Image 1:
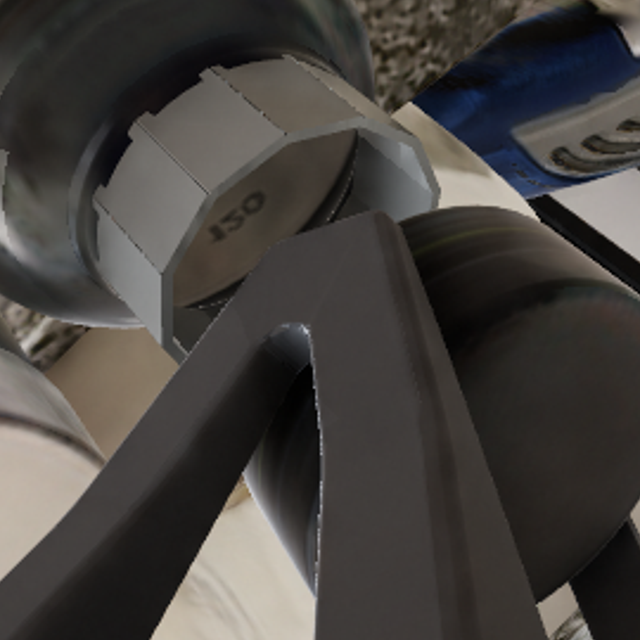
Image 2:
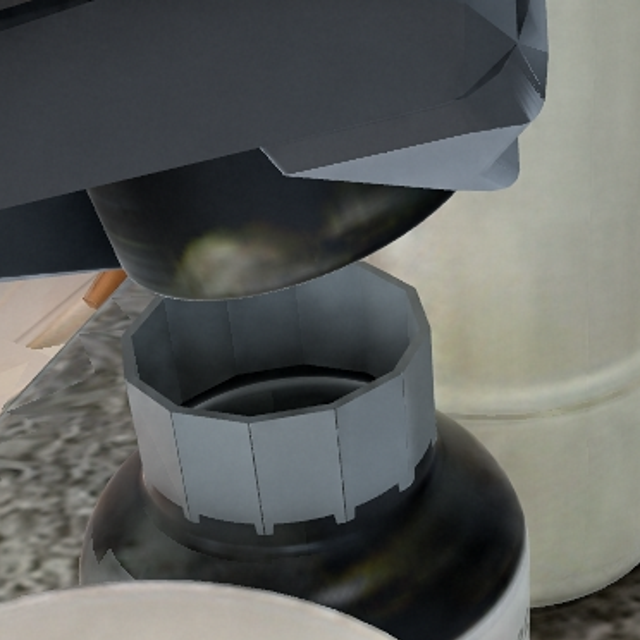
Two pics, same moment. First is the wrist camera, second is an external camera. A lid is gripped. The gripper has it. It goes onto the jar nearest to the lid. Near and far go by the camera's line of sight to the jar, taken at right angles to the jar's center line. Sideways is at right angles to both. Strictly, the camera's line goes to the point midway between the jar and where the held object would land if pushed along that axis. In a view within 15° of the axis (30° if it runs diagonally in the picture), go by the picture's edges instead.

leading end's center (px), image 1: [423, 378]
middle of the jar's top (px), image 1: [311, 262]
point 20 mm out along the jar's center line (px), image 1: [407, 356]
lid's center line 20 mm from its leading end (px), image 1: [514, 480]
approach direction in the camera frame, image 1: [-0.66, -0.52, 0.53]
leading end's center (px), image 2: [299, 193]
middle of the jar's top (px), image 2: [272, 333]
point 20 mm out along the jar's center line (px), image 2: [254, 191]
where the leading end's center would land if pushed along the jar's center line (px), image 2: [314, 337]
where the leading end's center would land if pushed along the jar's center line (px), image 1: [329, 286]
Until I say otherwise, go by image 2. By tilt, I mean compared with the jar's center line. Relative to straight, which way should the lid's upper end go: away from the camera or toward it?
Its upper end should go toward the camera.
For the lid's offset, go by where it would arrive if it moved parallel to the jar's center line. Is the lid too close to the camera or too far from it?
Too close
